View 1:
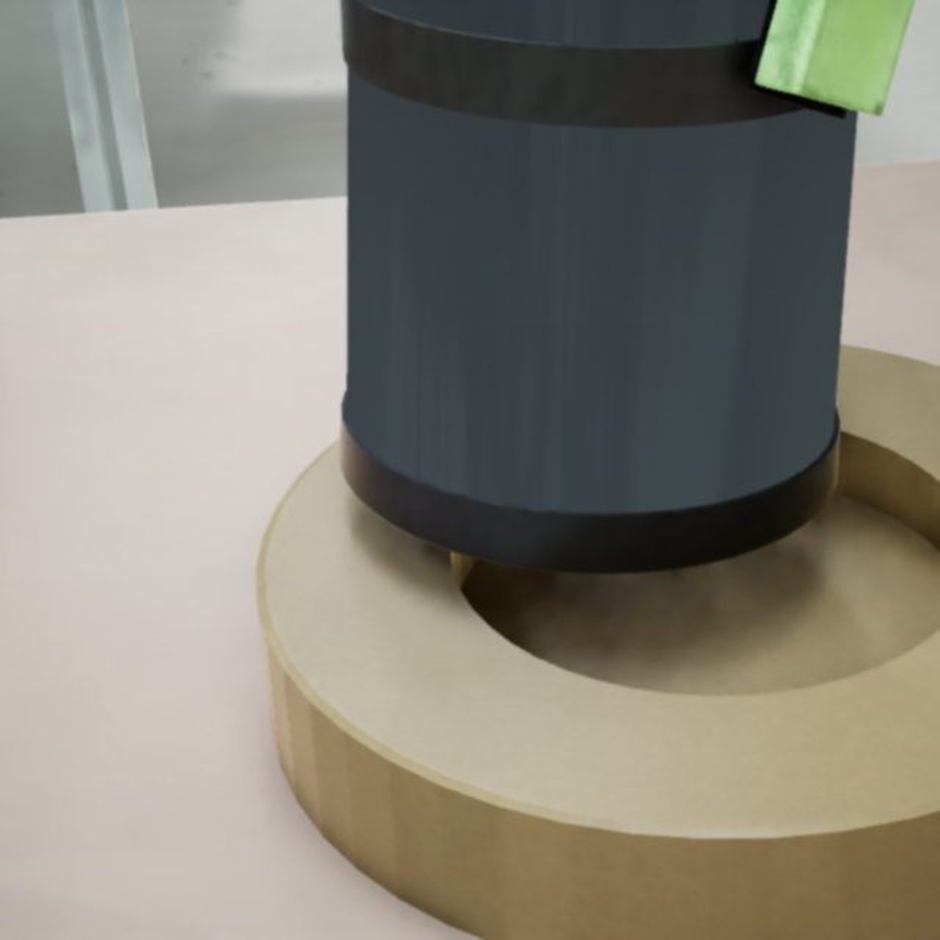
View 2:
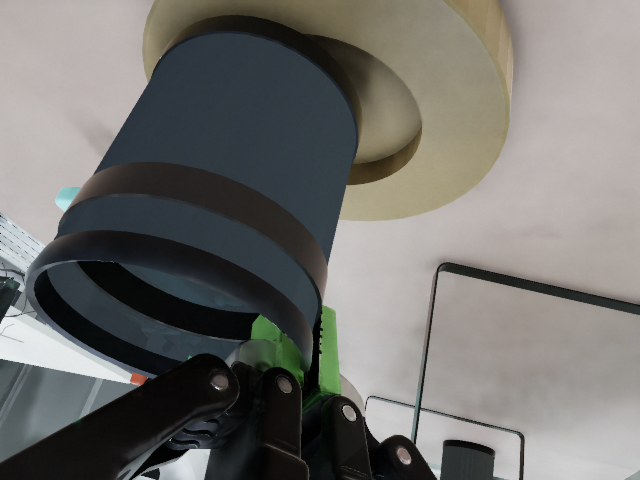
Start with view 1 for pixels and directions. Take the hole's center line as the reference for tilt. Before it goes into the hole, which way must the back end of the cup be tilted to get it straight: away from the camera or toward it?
The back end must be tilted 6.0° toward the camera.
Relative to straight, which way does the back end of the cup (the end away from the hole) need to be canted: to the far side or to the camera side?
Camera side
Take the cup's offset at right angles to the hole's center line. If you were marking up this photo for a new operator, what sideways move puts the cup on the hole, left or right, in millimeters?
Right, 19.8 mm
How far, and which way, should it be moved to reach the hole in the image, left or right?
19.8 mm right
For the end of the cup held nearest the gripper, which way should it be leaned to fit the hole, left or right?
left
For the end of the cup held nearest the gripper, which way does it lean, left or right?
right
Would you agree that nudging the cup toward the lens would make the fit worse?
No
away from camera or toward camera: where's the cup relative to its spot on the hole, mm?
away from camera, 11.6 mm
